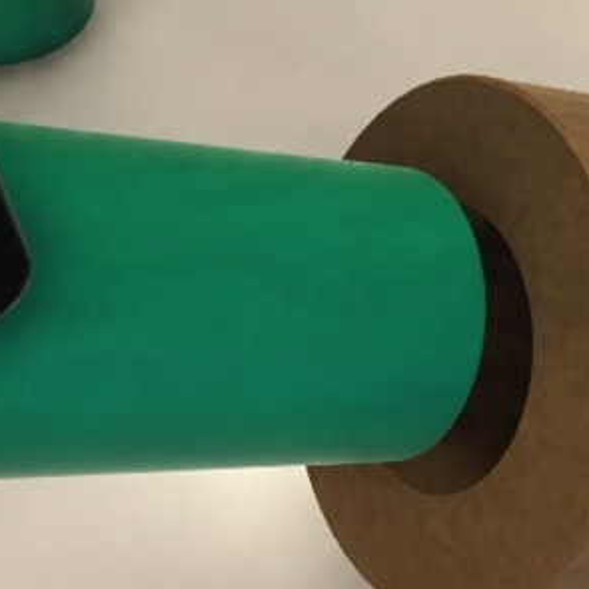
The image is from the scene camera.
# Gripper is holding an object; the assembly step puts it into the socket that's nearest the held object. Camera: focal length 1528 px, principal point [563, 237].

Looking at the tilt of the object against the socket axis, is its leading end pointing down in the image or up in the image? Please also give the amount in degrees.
0°
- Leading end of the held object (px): [395, 313]
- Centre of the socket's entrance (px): [436, 347]
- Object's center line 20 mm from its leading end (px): [210, 307]
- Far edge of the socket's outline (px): [352, 344]
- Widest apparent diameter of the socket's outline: 295 px
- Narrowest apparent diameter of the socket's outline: 180 px
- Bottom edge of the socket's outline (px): [432, 495]
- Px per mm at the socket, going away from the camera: 6.2
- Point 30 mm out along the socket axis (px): [159, 344]
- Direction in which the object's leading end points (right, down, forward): [0.74, 0.06, 0.67]
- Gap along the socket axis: 0.56 cm
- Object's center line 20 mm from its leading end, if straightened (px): [209, 308]
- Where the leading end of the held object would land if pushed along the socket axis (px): [441, 314]
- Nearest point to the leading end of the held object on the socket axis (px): [389, 346]
